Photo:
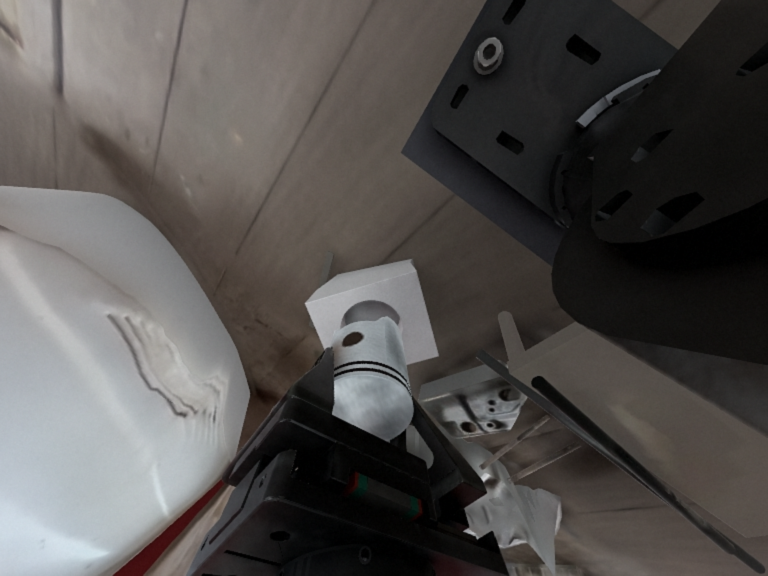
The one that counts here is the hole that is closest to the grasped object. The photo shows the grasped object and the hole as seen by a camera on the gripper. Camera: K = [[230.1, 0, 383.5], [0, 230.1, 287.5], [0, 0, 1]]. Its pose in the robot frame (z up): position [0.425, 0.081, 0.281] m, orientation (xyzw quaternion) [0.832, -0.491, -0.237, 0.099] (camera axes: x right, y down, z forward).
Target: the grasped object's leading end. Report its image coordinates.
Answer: (367, 341)

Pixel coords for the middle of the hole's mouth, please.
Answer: (371, 329)

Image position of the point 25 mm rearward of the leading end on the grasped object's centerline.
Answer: (366, 359)

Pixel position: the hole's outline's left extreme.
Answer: (340, 327)

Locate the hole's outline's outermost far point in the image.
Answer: (369, 356)

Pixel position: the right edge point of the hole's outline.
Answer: (402, 331)

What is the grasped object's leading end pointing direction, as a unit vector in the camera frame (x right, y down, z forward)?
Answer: [-0.03, -0.41, 0.91]

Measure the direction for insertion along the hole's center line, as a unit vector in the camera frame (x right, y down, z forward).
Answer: [-0.03, -0.28, 0.96]

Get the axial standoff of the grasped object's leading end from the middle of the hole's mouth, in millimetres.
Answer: 37

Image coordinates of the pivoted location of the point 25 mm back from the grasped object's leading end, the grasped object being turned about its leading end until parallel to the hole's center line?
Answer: (366, 356)

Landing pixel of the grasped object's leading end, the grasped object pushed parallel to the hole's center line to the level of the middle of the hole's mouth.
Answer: (369, 323)

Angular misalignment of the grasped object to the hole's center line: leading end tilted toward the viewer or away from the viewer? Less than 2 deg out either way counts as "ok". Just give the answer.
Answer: toward

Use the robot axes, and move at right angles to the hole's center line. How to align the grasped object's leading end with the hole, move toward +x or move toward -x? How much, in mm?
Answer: 5 mm -x

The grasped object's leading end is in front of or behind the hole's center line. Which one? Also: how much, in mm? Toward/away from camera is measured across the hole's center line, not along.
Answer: 7 mm in front

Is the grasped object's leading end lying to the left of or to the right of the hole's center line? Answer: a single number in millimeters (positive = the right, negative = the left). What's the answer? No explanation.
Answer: -3

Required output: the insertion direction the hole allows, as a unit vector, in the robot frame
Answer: [-0.26, 0.23, -0.94]

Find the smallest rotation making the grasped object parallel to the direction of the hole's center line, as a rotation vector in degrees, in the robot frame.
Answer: [-3, 6, 2]
